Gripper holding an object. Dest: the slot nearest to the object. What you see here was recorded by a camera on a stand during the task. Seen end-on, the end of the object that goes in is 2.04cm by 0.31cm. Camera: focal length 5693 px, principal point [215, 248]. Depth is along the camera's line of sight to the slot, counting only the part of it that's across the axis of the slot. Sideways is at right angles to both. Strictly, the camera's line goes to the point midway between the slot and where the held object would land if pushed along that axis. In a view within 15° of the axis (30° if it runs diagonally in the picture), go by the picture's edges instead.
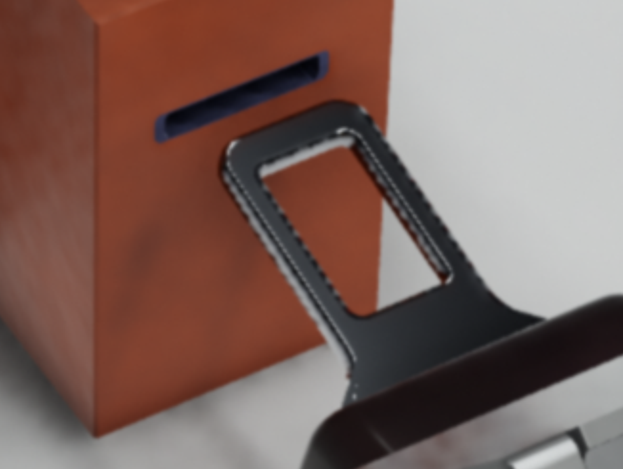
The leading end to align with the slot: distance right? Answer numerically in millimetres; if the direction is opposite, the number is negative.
-1.3
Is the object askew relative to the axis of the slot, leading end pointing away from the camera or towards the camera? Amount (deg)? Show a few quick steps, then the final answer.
Leading end at [278, 123]
30 mm back along its center line: [408, 316]
If it were straight, that would be at [412, 282]
The difference has a component of 29.4 px away from the camera
At about 4.98 px/mm, that's 29.4 / 4.98 = 5.9 mm
Its rear end leans asin(5.9 / 30) = 11° that way, so its leading end points towards the camera
Answer: Towards, 11°
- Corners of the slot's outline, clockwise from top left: [164, 115], [319, 54], [318, 79], [164, 140]
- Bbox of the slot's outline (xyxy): [164, 54, 319, 140]
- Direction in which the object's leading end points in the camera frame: [-0.50, -0.76, 0.43]
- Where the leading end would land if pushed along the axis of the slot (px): [246, 85]
